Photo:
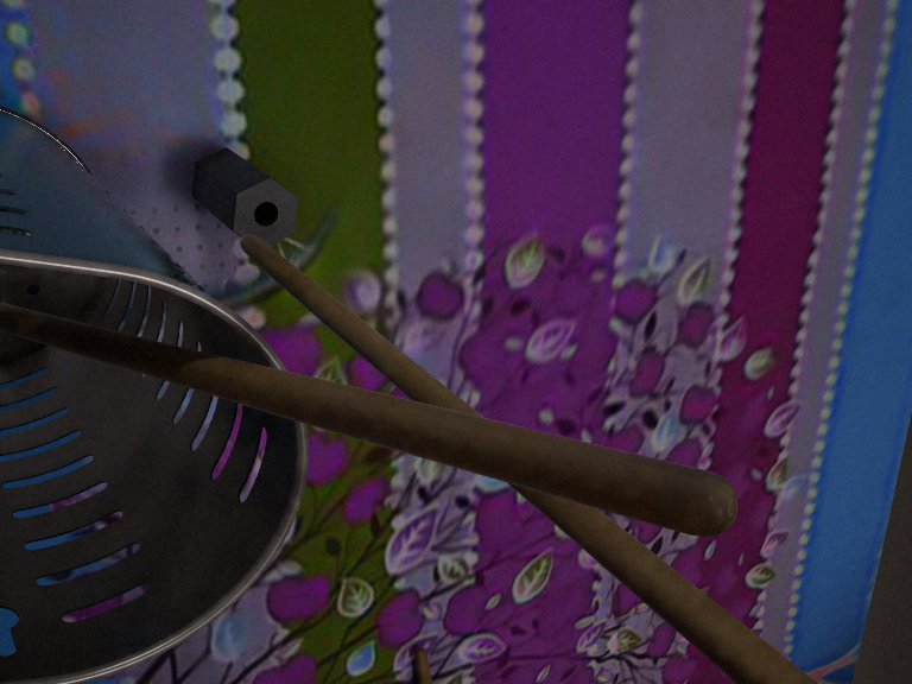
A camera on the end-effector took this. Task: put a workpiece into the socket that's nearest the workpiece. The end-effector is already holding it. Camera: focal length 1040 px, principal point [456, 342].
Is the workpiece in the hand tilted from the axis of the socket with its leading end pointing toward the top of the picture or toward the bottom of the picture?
Up

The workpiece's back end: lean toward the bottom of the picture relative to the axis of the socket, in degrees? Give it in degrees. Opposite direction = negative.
6.3

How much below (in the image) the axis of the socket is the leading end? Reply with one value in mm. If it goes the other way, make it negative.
1

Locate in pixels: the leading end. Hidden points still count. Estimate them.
[245, 240]

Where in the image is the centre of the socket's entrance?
[266, 214]

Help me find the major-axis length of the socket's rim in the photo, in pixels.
25 px

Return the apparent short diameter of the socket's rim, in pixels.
23 px

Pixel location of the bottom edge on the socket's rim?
[267, 226]

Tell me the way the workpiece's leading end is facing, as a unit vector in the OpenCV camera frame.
[-0.58, -0.43, 0.70]

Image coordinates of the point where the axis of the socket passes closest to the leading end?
[286, 229]

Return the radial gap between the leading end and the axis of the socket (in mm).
11 mm
